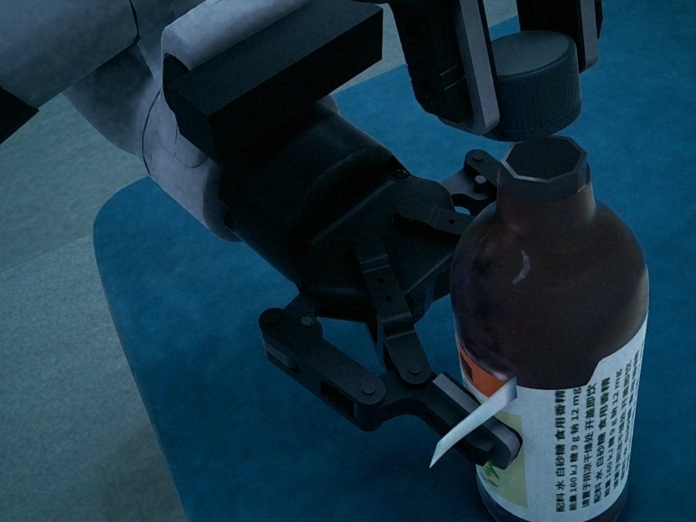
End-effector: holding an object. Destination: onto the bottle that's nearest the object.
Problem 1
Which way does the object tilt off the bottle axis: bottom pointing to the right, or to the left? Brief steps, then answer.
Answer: Bottom at (526, 114)
10 mm back along its center line: (522, 82)
If it were straight, that would be at (525, 83)
The difference has a component of 3.3 px to the left
At about 3.79 px/mm, that's 3.3 / 3.79 = 0.9 mm
Its tail end leans asin(0.9 / 10) = 5° that way, so its bottom points to the right
Answer: Right
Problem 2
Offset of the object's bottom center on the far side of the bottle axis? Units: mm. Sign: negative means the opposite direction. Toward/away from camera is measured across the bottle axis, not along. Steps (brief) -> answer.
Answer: Bottom at (526, 114), bottle at (542, 157)
Gap along the axis ≈ 14.6 mm
Pushed straight on, it lands at (528, 157)
Its miss has a component of 0.9 px further from the camera
Scale that way ≈ 2.03 px/mm
Offset = 0.9 / 2.03 = 0.4 mm
Answer: 0.4
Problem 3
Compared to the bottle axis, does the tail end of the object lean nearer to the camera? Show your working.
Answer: Bottom at (526, 114)
10 mm back along its center line: (522, 82)
If it were straight, that would be at (525, 83)
The difference has a component of 1.7 px further from the camera
At about 1.92 px/mm, that's 1.7 / 1.92 = 0.9 mm
Its tail end leans asin(0.9 / 10) = 5° that way, so its bottom points nearer to the camera
Answer: No
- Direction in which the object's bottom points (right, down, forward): [0.26, 0.77, 0.58]
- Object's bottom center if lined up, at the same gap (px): (542, 114)
